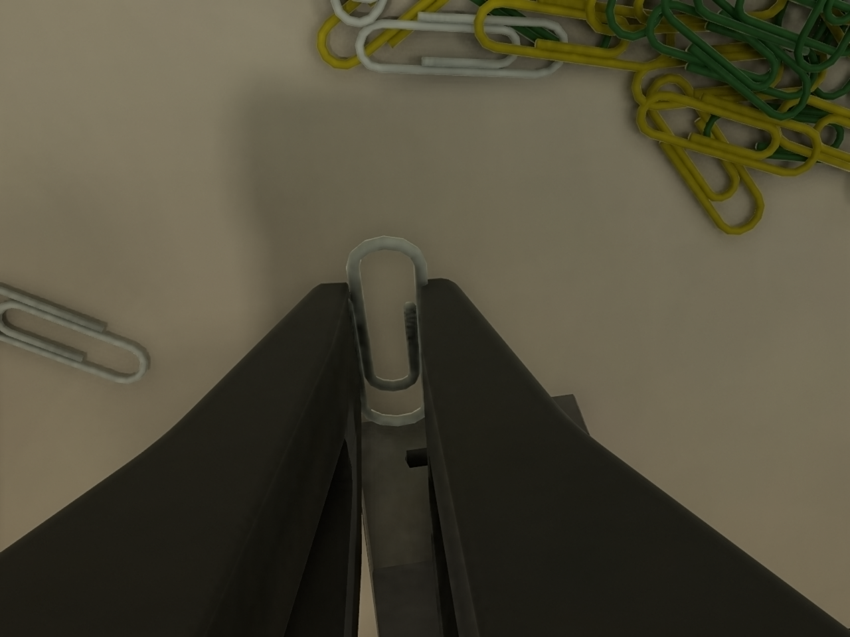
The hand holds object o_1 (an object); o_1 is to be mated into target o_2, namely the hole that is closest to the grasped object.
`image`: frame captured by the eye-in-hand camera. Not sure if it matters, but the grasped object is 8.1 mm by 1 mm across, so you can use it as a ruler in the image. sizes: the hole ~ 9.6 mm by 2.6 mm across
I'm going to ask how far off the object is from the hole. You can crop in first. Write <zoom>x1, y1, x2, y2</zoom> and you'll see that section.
<zoom>190, 180, 600, 590</zoom>
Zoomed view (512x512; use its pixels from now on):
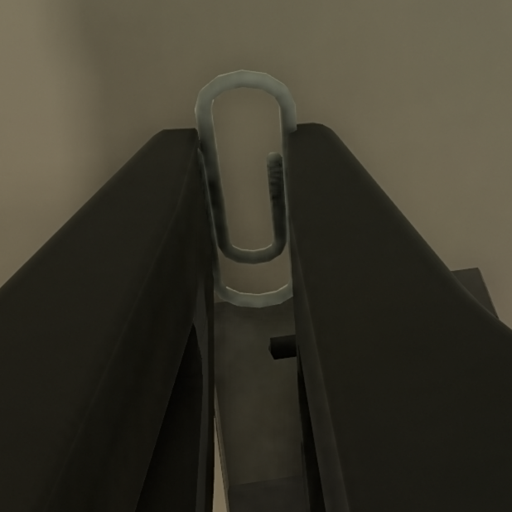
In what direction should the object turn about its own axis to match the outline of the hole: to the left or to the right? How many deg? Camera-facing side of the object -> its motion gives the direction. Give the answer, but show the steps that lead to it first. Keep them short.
Across its leading end, its midline runs from (225, 306) to (292, 302)
Matched to the hole, that would run from (226, 309) to (292, 299)
So it's rolled about 7° to the left
So: 7° right
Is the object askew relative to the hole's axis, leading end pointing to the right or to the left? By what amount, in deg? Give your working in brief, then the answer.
Leading end at (259, 304)
20 mm back along its center line: (242, 160)
If it were straight, that would be at (248, 128)
The difference has a component of 5.4 px to the left
At about 13.6 px/mm, that's 5.4 / 13.6 = 0.4 mm
Its rear end leans asin(0.4 / 20) = 1° that way, so its leading end points to the right
So: 1° right
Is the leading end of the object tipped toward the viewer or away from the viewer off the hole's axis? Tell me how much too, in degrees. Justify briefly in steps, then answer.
Leading end at (259, 304)
20 mm back along its center line: (242, 160)
If it were straight, that would be at (248, 128)
The difference has a component of 29.3 px toward the viewer
At about 8.9 px/mm, that's 29.3 / 8.9 = 3.3 mm
Its rear end leans asin(3.3 / 20) = 9° that way, so its leading end points away from the viewer
So: 9° away
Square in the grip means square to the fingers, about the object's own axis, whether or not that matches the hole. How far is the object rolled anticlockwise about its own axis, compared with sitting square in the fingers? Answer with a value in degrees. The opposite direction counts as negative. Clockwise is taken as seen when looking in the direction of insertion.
0
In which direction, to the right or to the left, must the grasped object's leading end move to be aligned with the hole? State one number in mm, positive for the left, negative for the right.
-5.3
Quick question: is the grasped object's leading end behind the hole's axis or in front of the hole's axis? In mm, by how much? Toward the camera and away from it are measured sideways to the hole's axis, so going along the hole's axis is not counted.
0.5 mm in front
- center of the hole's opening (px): (320, 342)
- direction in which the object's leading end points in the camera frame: [0.04, 0.62, 0.79]
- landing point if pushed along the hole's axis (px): (261, 348)
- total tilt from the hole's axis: 10°
